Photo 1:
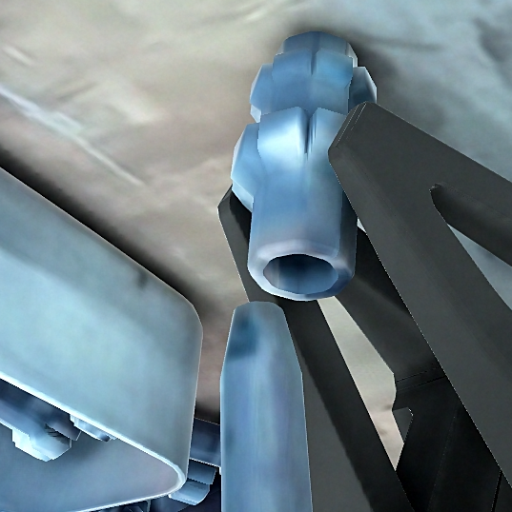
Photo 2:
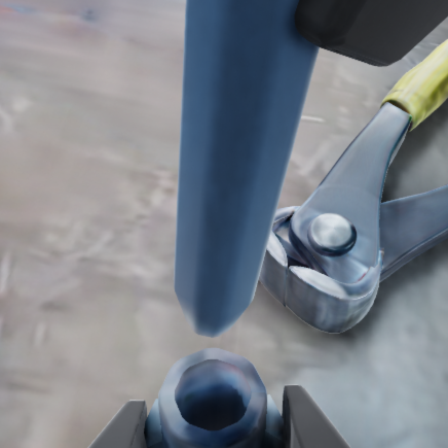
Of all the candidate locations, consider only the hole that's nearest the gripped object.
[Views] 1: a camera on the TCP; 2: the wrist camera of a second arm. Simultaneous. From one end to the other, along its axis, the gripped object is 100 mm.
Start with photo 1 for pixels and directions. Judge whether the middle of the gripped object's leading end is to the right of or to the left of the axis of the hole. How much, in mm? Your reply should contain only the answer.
left, 5 mm

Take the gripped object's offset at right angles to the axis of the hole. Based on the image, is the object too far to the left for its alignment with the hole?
Yes

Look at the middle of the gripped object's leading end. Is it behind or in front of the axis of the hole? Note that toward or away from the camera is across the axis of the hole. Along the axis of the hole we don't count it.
in front

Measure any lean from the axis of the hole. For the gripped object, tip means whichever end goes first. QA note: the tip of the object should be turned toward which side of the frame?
Right

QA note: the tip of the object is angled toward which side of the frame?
Left
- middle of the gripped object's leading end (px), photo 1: (257, 314)
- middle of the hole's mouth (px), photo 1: (300, 274)
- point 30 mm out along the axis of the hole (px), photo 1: (287, 483)
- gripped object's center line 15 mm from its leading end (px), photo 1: (263, 421)
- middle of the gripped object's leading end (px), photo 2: (210, 314)
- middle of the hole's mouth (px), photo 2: (213, 394)
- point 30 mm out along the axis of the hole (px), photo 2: (211, 266)
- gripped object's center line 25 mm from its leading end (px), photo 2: (226, 206)
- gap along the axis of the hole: 9 mm
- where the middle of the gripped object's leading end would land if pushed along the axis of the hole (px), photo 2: (211, 348)
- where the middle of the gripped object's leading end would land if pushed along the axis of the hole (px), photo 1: (263, 254)
